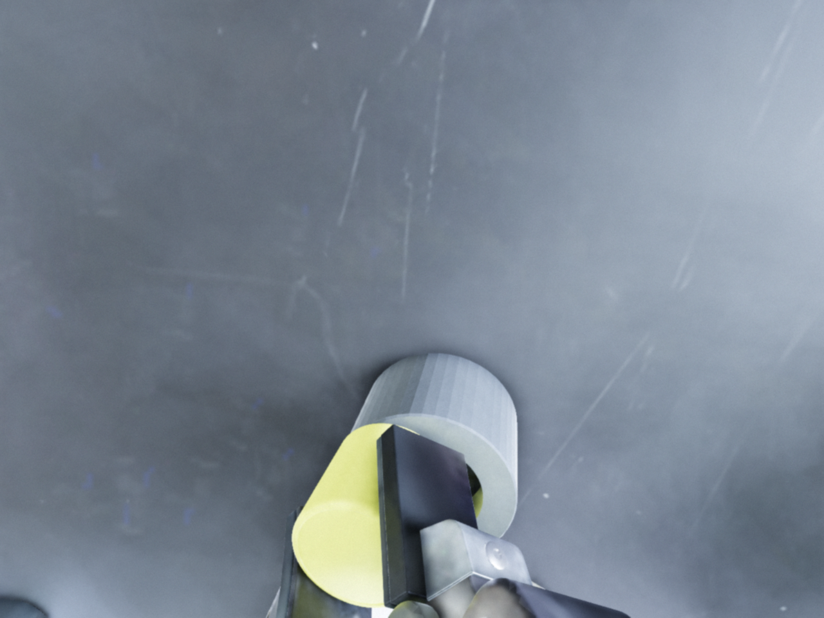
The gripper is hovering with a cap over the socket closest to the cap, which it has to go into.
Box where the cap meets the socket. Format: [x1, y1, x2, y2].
[270, 338, 550, 618]
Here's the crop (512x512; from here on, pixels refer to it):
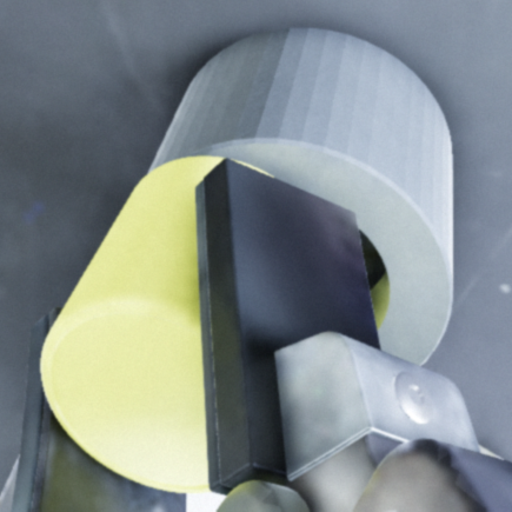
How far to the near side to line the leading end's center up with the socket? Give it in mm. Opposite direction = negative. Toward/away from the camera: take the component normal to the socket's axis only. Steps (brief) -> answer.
Leading end at x=223, y=244, socket at x=281, y=283
Gap along the axis ≈ 1.4 mm
Pushed straight in, it lands at x=225, y=238
Its miss has a component of 27.0 px to the near side
Scale that way ≈ 5.34 px/mm
Offset = 27.0 / 5.34 = 5.1 mm
Answer: -5.1
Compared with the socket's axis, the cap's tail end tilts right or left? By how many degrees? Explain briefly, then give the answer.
Leading end at x=223, y=244
20 mm back along its center line: x=178, y=347
If it were straight, that would be at x=190, y=349
The difference has a component of 11.7 px left
At about 7.95 px/mm, that's 11.7 / 7.95 = 1.5 mm
Its tail end leans asin(1.5 / 20) = 4° that way, so its leading end points right
Answer: left, 4°
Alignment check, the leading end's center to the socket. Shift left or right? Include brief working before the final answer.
Leading end at x=223, y=244, socket at x=281, y=283
Gap along the axis ≈ 1.4 mm
Pushed straight in, it lands at x=225, y=238
Its miss has a component of 66.1 px left
Scale that way ≈ 6.86 px/mm
Offset = 66.1 / 6.86 = 9.6 mm
Answer: right
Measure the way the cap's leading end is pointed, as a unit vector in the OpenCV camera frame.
[0.25, -0.37, 0.89]
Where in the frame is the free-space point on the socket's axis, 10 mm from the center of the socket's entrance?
x=270, y=333
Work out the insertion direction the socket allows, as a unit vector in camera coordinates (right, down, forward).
[0.17, -0.38, 0.91]
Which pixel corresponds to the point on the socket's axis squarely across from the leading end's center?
x=280, y=289
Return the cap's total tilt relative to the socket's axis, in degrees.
4°
